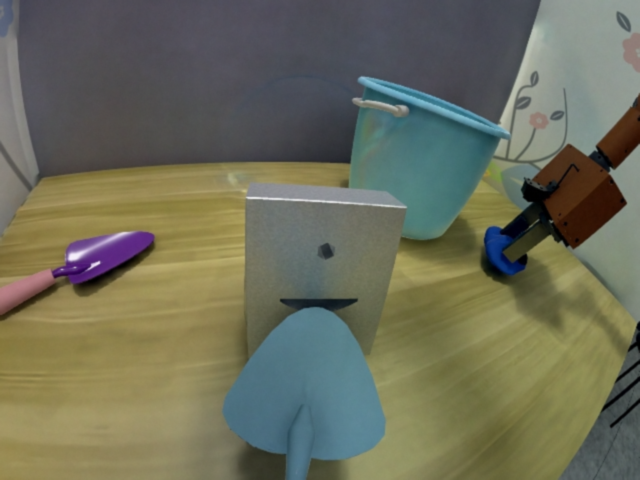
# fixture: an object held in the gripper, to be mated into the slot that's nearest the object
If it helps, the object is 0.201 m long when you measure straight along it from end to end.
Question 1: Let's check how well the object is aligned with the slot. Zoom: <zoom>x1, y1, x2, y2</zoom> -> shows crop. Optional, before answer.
<zoom>220, 200, 500, 480</zoom>
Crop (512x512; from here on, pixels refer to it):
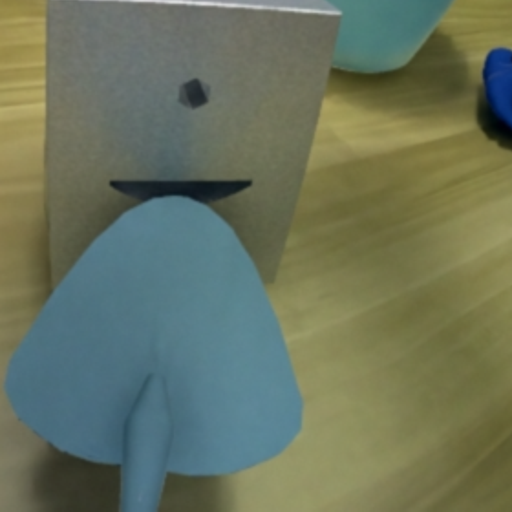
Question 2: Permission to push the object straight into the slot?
Not yet. Tilt the object's back end 15.8° right and 7.8° towards the camera, pivoting on its leading end. Then slide it straight in.
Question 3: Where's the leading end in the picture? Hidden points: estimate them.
(181, 197)
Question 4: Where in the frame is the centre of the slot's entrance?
(181, 194)
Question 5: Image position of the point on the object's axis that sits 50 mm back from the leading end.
(163, 331)
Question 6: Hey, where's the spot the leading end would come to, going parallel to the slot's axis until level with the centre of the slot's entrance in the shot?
(180, 194)
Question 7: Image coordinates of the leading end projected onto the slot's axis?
(182, 197)
